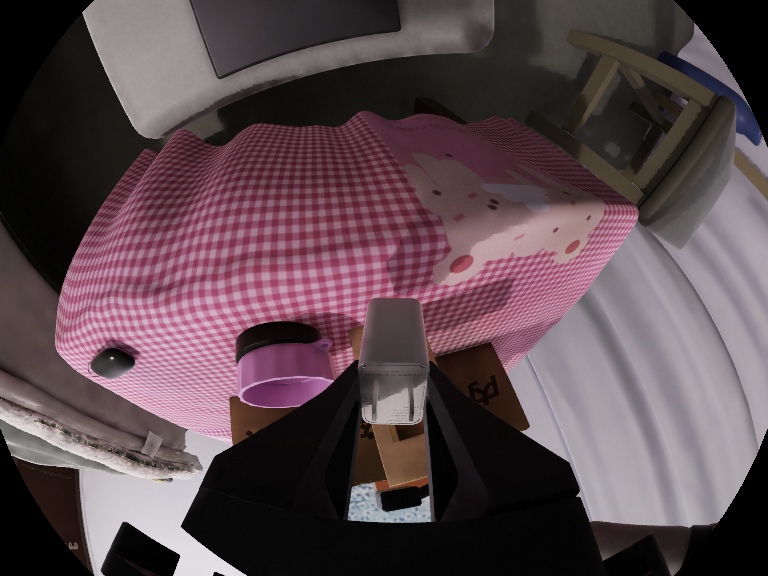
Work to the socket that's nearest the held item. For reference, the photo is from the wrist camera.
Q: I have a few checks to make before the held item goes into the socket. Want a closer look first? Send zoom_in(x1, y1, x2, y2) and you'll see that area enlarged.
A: zoom_in(290, 290, 480, 480)
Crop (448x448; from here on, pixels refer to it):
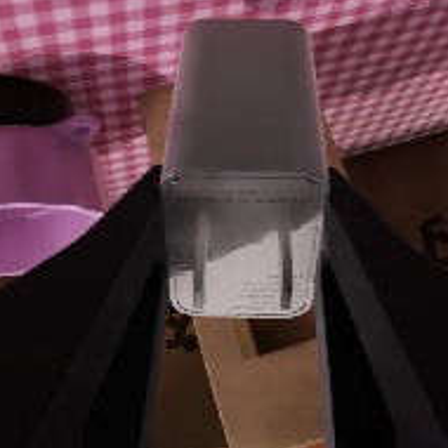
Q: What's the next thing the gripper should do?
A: Tilt the held item's tail end 11.2 degrees left and 27.4 degrees down in the image, pivoting on its leading end. Twist it 14.6 degrees counterclockwise, as seen from its tail end. Move the held item 1.6 mm right. Then slide it straight in.
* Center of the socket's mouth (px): (272, 257)
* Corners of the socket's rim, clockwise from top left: (195, 192), (298, 157), (357, 324), (243, 360)
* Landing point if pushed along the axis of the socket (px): (265, 255)
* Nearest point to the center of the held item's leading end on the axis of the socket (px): (250, 233)
